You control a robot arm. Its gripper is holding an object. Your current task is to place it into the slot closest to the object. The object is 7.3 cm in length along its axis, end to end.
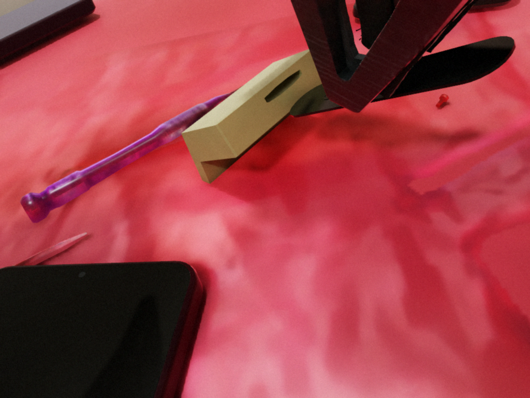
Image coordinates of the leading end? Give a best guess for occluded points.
(296, 103)
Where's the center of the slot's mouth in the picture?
(284, 86)
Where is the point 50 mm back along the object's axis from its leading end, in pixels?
(422, 73)
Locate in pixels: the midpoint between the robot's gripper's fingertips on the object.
(370, 78)
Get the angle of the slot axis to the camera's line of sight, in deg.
39 degrees
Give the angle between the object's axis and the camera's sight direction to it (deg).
41 degrees
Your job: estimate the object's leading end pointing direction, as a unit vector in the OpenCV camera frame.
[-0.59, -0.01, 0.81]
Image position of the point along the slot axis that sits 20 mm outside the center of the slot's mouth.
(323, 74)
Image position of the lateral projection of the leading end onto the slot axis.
(288, 84)
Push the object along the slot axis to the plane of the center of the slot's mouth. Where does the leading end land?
(292, 104)
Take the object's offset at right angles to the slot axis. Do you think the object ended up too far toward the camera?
No
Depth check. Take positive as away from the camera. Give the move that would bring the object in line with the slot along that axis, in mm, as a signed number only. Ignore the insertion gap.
-2
